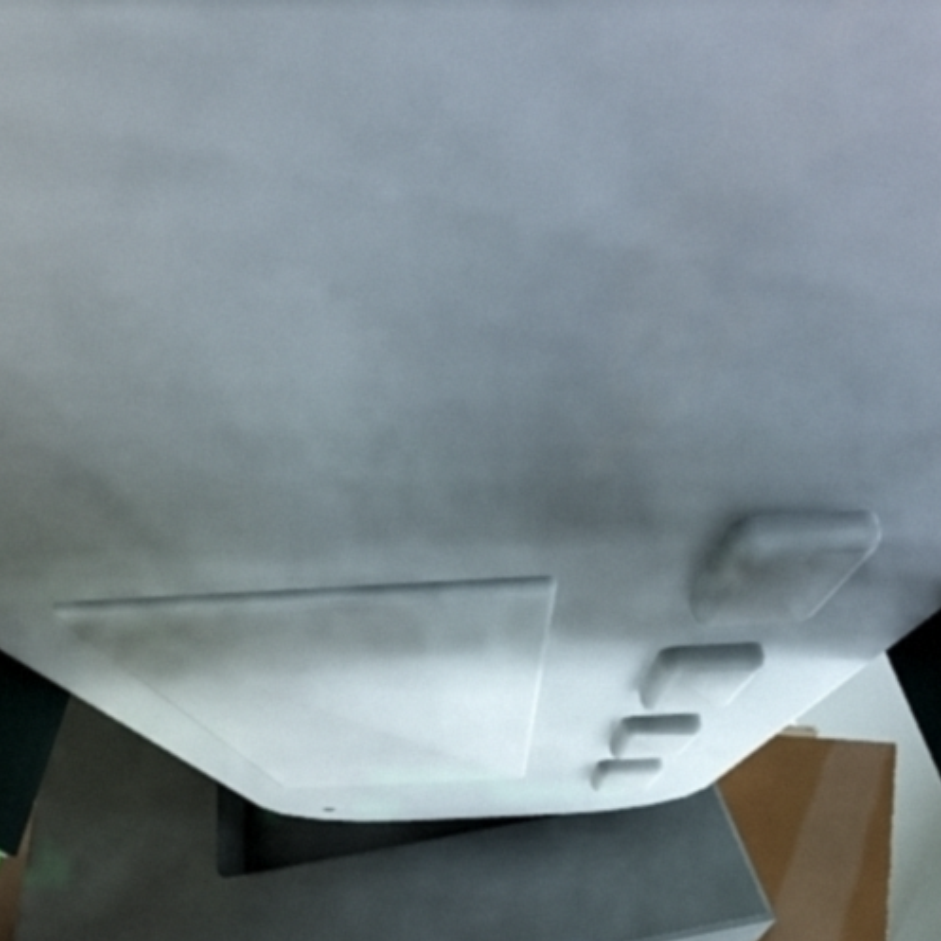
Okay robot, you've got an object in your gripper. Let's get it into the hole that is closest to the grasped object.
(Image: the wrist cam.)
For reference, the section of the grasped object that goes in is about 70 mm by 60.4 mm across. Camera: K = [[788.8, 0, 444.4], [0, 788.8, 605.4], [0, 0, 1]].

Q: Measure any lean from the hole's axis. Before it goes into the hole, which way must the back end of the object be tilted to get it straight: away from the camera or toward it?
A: The back end must be tilted 16° away from the camera.
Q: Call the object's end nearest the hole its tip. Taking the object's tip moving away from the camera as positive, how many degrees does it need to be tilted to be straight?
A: -16°
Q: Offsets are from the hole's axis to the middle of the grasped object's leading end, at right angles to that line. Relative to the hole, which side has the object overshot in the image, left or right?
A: Right
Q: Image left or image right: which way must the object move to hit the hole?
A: Image left
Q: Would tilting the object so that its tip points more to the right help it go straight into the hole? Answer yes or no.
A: no
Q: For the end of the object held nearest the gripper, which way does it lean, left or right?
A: left
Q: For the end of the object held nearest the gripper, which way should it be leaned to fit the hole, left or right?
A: right
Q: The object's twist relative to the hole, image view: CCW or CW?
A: CW
